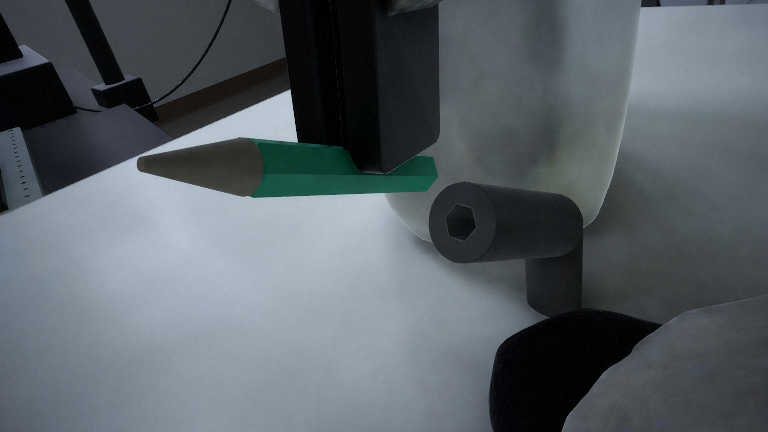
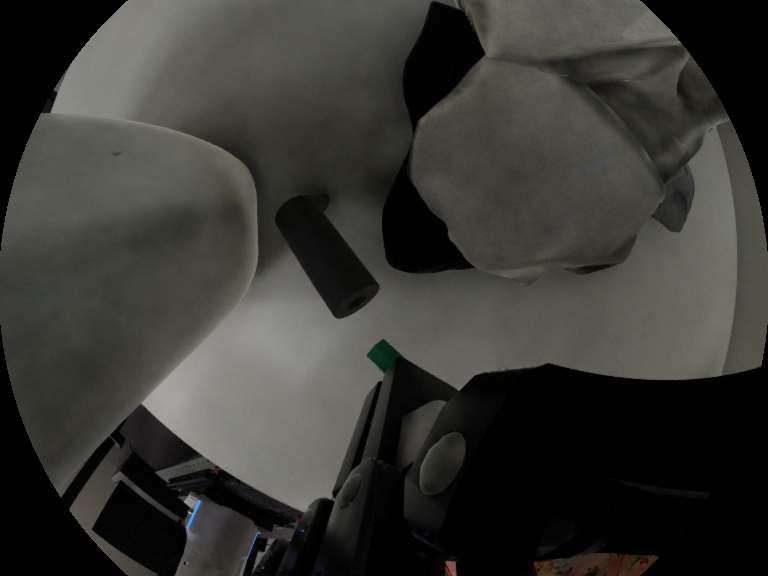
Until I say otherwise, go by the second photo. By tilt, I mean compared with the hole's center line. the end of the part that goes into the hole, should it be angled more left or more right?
right

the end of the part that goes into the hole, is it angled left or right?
left

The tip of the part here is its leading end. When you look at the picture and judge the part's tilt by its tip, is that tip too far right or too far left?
The tip is too far left.

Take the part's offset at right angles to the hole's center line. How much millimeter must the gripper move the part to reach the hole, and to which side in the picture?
4 mm to the right

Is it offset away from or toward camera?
Toward

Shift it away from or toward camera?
Away

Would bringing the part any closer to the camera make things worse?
Yes
